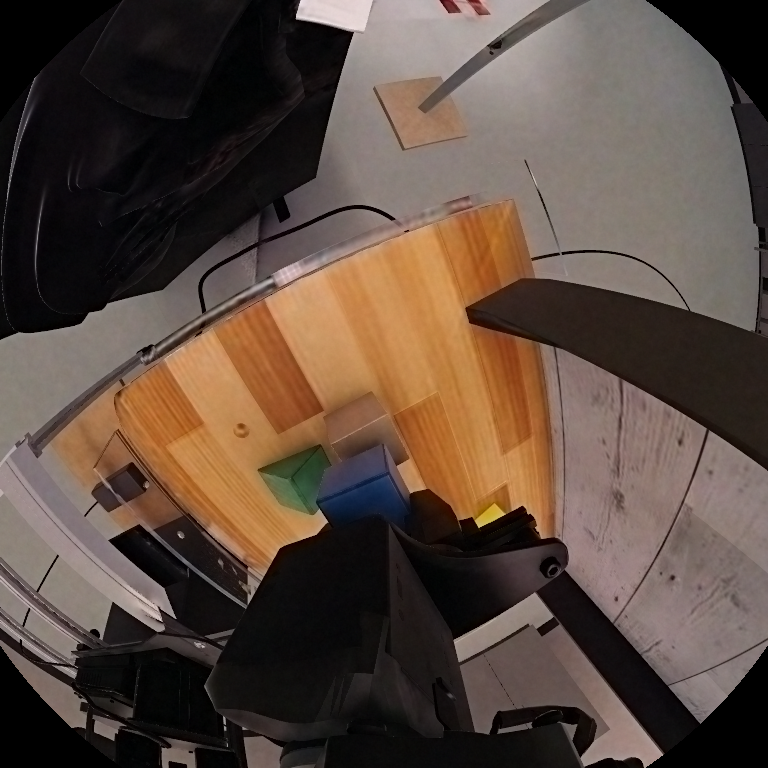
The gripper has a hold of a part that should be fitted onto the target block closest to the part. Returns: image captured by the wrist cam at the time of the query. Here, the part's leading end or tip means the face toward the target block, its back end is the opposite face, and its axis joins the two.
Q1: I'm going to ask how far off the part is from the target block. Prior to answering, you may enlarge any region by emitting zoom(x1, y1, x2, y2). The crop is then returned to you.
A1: zoom(280, 380, 500, 600)
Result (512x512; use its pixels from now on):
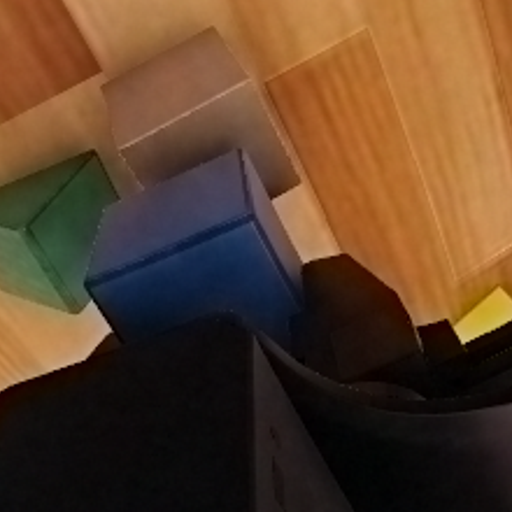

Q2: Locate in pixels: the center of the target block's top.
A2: [215, 169]

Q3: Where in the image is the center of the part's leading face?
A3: [241, 301]

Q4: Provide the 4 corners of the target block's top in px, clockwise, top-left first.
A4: [114, 150], [252, 76], [306, 184], [182, 251]

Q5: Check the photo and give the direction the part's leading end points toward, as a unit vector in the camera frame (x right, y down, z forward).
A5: [-0.05, -0.17, 0.98]

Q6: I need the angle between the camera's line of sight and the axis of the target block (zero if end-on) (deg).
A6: 36

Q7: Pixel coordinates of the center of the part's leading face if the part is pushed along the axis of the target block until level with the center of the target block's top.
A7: [217, 246]

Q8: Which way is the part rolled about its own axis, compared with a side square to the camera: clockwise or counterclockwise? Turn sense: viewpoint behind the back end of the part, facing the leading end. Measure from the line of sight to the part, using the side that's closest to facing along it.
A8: Counterclockwise

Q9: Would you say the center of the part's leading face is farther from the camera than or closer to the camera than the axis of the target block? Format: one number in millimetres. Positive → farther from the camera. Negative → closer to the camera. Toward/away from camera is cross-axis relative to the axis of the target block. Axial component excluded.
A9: 18.9

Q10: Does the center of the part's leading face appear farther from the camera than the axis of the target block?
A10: Yes

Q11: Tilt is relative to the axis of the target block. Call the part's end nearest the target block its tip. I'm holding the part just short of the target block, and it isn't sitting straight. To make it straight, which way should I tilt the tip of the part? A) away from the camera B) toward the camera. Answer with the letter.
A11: B

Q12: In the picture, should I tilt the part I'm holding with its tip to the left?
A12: Yes
